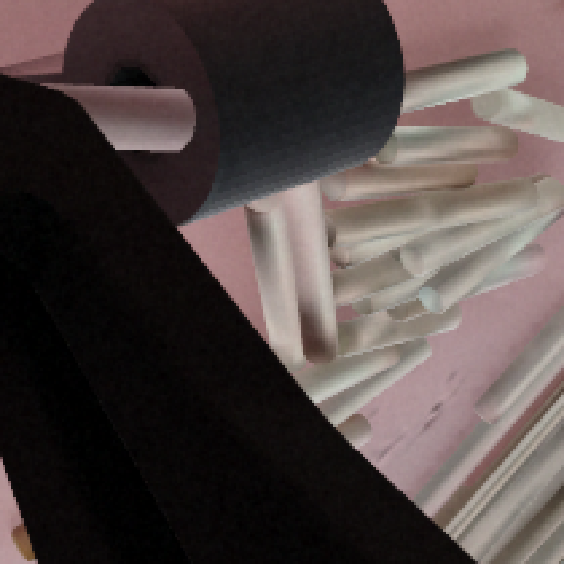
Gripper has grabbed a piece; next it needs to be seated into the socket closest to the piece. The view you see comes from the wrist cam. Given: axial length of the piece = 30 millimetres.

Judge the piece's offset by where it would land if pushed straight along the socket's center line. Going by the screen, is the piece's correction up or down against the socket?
The correction is up on the screen.
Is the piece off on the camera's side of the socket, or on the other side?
the camera's side
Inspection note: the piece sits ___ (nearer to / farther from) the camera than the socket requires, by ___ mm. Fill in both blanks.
Nearer to, 7.5 mm
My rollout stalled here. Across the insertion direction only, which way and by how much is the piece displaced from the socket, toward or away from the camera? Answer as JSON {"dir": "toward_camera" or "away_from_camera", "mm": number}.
{"dir": "toward_camera", "mm": 7.5}
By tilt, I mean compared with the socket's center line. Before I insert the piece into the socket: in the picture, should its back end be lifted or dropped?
Dropped
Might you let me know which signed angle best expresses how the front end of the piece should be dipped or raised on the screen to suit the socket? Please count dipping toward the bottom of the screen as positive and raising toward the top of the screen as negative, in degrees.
-14°
